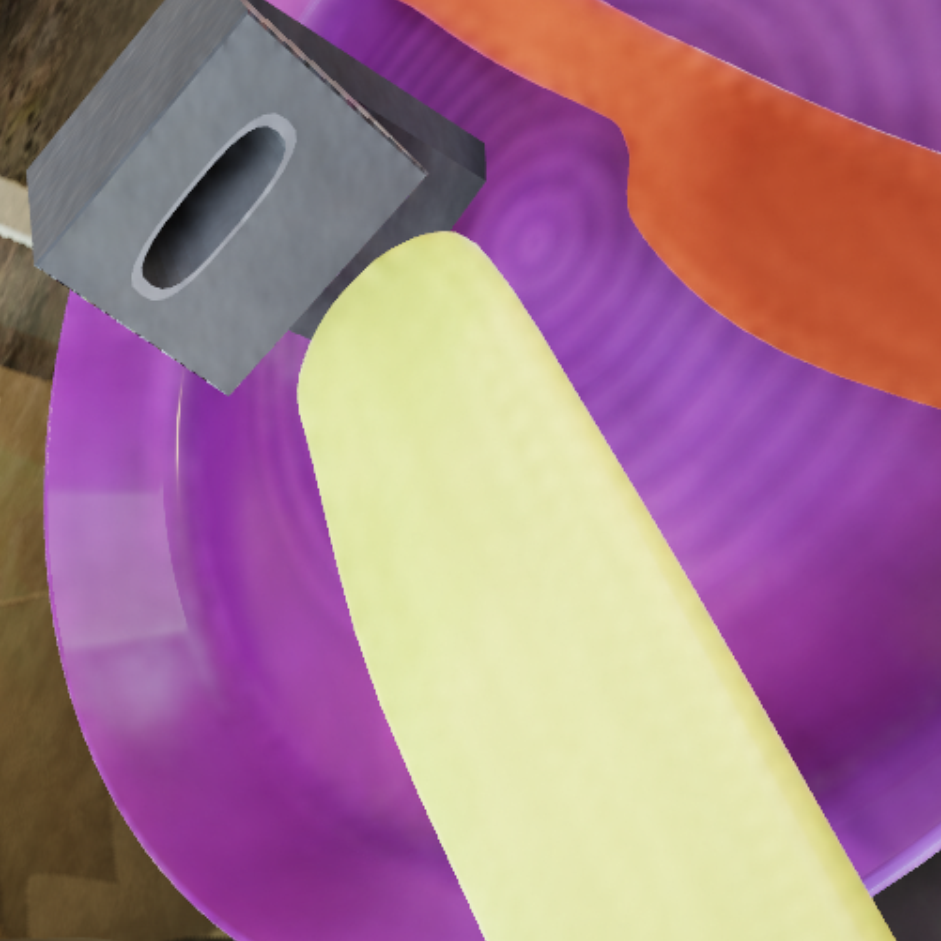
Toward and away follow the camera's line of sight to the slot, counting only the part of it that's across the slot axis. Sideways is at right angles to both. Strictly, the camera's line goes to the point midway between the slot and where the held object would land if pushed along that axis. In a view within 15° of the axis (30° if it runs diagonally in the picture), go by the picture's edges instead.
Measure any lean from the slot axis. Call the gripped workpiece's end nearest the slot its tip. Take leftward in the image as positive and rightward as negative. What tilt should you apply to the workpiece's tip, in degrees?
3°
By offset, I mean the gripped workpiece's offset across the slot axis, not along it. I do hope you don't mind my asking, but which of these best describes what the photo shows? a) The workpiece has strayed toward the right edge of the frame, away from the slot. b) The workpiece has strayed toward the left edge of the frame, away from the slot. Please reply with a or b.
a
